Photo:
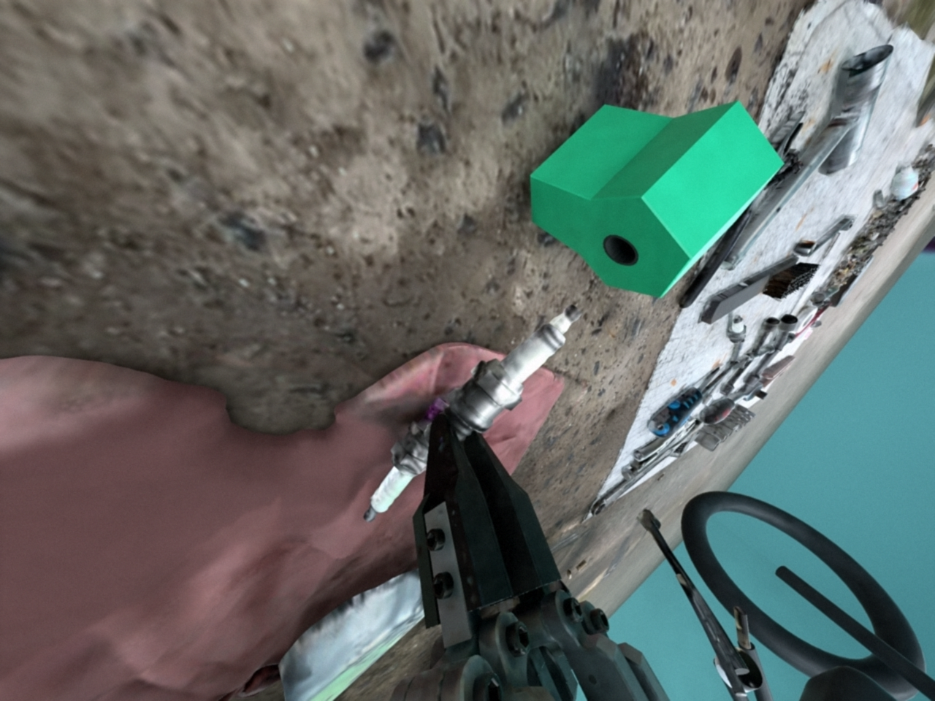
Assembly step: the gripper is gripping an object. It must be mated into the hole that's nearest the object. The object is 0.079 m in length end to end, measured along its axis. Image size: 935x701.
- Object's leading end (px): (576, 309)
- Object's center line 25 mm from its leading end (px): (528, 356)
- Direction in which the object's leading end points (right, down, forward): [0.69, -0.71, -0.12]
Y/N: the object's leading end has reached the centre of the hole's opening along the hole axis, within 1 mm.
No
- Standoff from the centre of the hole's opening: 33.4 mm
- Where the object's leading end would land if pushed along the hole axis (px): (635, 249)
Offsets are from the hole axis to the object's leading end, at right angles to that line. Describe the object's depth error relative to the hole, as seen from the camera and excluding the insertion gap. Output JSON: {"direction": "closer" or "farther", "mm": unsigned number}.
{"direction": "closer", "mm": 6.2}
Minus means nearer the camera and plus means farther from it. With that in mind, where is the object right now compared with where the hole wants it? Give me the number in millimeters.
-6.2 mm
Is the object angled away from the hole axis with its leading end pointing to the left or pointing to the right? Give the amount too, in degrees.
0.4° right
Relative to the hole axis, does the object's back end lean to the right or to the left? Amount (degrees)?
0.4° left
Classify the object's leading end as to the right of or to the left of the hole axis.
Right
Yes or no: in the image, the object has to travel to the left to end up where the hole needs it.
Yes
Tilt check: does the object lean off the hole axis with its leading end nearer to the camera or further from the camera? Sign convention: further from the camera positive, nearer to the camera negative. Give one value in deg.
-11.0
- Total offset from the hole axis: 7.3 mm
